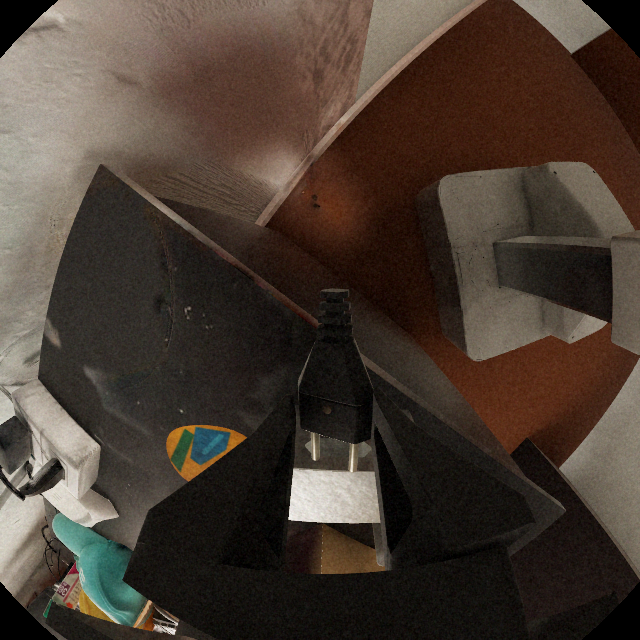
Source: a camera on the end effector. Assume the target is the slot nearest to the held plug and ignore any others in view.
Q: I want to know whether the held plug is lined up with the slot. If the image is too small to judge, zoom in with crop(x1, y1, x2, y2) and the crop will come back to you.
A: crop(180, 210, 500, 530)
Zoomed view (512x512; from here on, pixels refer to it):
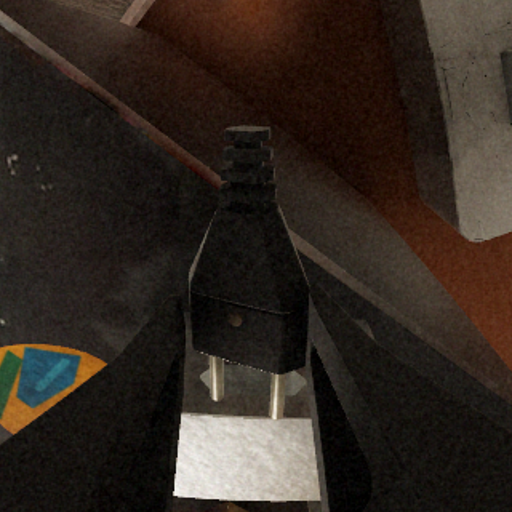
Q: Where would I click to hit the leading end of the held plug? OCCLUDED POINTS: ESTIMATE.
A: [245, 409]
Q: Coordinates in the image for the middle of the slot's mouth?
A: [253, 379]
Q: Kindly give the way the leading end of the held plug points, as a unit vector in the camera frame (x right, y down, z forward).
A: [0.01, 0.97, 0.22]
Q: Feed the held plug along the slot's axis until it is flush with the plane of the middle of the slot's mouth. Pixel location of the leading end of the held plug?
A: [245, 417]
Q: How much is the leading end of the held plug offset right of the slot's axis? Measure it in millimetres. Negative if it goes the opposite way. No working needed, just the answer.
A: -1
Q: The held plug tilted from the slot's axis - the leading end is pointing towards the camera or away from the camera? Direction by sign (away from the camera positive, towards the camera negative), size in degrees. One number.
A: -1.0
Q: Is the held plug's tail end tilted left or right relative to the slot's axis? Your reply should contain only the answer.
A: Left
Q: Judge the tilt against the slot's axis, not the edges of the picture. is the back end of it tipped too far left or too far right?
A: left
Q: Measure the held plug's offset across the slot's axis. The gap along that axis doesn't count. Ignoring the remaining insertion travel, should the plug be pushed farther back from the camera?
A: Yes.
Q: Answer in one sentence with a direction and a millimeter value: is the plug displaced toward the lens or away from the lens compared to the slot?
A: It is displaced 18 mm toward the lens.
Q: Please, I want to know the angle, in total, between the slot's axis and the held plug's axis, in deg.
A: 4.0°
